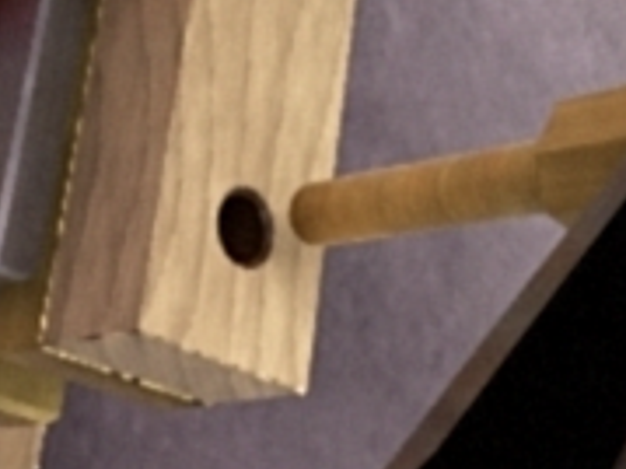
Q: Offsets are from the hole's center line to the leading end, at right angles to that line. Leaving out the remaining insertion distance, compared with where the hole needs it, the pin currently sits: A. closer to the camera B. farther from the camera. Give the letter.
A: B

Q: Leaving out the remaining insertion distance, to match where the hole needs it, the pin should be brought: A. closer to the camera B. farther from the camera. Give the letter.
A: A

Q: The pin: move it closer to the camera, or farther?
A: Closer

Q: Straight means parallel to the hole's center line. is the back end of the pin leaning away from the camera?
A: no

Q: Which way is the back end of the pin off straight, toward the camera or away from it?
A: Toward the camera, by 19°.

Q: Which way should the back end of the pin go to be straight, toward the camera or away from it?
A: Away from the camera, by 19°.
